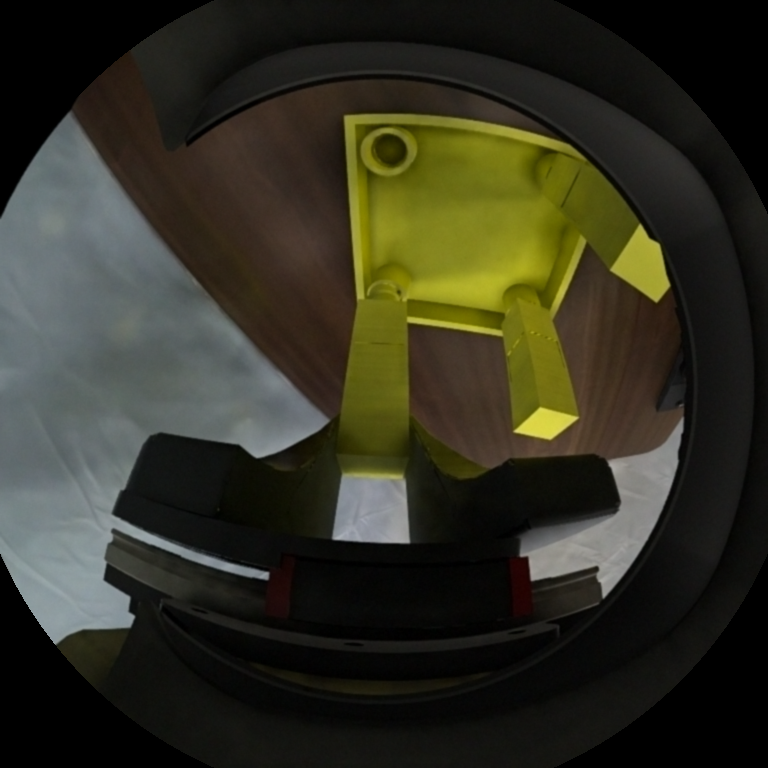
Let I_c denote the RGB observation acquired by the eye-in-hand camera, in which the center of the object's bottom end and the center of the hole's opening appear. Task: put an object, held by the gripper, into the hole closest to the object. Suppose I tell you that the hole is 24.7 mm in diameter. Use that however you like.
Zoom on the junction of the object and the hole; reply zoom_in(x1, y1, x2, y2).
zoom_in(310, 220, 490, 400)
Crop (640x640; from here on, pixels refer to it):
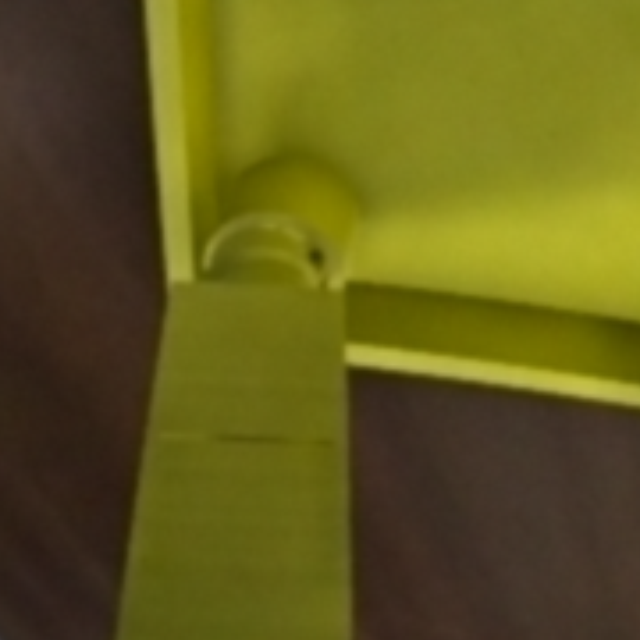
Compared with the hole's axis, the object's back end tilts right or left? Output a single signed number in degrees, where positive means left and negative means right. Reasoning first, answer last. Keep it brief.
Leading end at (259, 266)
50 mm back along its center line: (247, 447)
If it were straight, that would be at (205, 440)
The difference has a component of 42.2 px right
At about 6.04 px/mm, that's 42.2 / 6.04 = 7.0 mm
Its back end leans asin(7.0 / 50) = 8° that way, so its leading end points left
=> -8
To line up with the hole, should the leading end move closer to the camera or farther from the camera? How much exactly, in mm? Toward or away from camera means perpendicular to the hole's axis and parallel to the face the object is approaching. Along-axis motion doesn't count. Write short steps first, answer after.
Leading end at (259, 266), hole at (274, 271)
Gap along the axis ≈ 19.8 mm
Pushed straight in, it lands at (276, 214)
Its miss has a component of 55.4 px closer to the camera
Scale that way ≈ 3.67 px/mm
Offset = 55.4 / 3.67 = 15.1 mm
=> Farther, 15.1 mm
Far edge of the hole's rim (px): (261, 312)
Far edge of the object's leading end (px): (248, 305)
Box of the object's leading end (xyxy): [208, 224, 311, 305]
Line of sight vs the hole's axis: 37 deg
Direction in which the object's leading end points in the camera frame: [0.04, -0.81, 0.58]
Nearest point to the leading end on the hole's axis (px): (258, 325)
